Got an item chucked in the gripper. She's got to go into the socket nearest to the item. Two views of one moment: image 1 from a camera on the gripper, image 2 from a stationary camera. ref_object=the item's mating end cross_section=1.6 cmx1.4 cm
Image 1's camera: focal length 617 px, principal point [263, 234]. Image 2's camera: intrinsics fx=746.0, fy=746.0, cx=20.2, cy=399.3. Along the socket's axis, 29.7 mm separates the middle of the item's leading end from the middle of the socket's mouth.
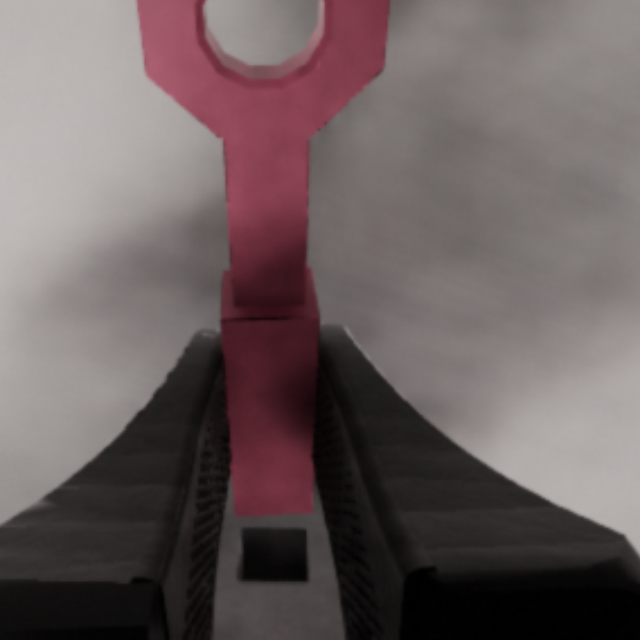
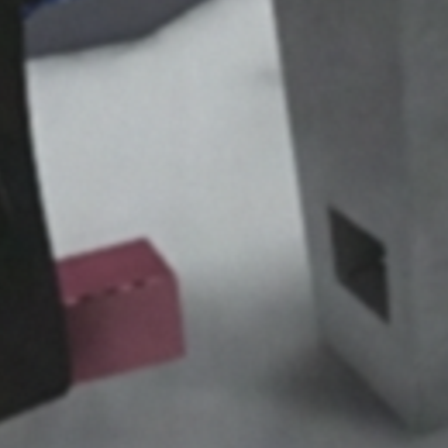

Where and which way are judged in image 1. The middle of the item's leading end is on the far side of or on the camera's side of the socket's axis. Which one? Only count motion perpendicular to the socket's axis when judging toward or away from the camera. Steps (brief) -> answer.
Image 1: leading end at [272, 485], socket at [272, 553]
Image 2: leading end at [166, 295], socket at [358, 263]
Let g be the gap along the axis, d the offset away from image 1's camera, and s the offset to the right in image 1
s ≈ 0.3 mm
In image 1 it looks 12.8 mm out along the axis: 0.63 g + 0.78 d = 12.8
In image 2 it looks 26.2 mm out along the axis: 0.93 g + 0.2 d + 0.31 s = 26.2
Solving: g = 29.7 mm, d = -7.6 mm
Answer: camera's side
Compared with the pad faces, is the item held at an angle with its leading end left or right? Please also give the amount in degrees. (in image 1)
0°
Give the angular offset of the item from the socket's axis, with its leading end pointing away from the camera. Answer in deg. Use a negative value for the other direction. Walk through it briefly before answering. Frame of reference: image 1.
If it were straight, the item would be seen about 44° from end-on
It's seen about 36° from end-on
Its tail end leans 44 - 36 = 8° towards the camera, so its leading end points away from the camera
Answer: 8
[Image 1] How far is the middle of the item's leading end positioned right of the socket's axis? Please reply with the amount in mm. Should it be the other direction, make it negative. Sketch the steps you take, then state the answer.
Leading end at [272, 485], socket at [272, 553]
Gap along the axis ≈ 29.7 mm
Pushed straight in, it lands at [274, 581]
Its miss has a component of 1.2 px right
Scale that way ≈ 4.2 px/mm
Offset = 1.2 / 4.2 = 0.3 mm
Answer: 0.3
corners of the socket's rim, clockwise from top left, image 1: [240, 527], [306, 528], [308, 581], [236, 580]
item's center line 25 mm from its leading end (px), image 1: [270, 403]
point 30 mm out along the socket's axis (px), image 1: [270, 458]
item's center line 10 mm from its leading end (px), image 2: [103, 311]
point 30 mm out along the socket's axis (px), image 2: [176, 336]
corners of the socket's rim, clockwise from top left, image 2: [326, 202], [384, 244], [390, 327], [336, 279]
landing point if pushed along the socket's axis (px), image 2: [351, 220]
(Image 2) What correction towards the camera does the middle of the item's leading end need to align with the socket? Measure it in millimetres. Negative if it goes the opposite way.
-3.7
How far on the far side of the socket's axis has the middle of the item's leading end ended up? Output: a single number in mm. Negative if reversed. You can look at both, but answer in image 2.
-3.7
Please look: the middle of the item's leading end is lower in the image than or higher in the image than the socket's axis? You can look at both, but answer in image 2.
higher
